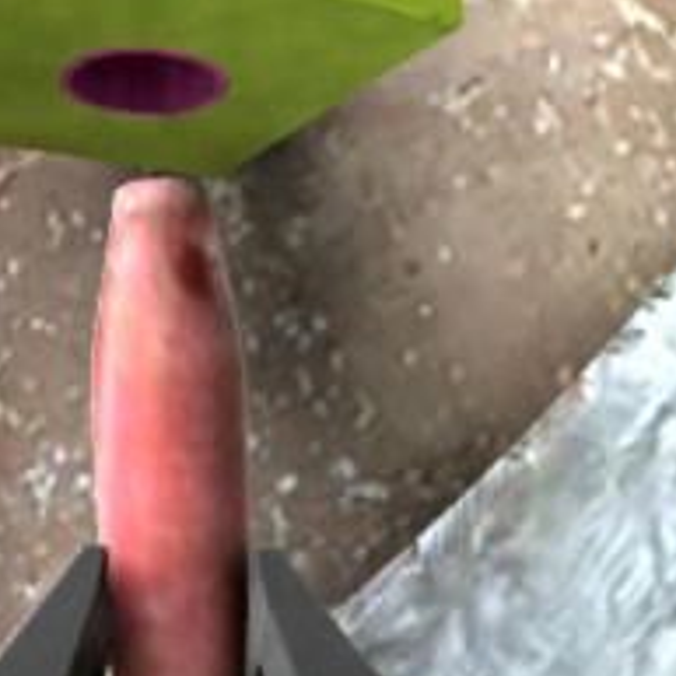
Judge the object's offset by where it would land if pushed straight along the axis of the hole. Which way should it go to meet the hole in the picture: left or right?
Left
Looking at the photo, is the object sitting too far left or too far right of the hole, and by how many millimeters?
Too far right, 3 mm
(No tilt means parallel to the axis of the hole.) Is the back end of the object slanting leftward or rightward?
It slants rightward.
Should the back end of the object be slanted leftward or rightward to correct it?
It should be slanted leftward.
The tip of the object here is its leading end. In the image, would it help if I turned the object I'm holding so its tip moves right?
Yes
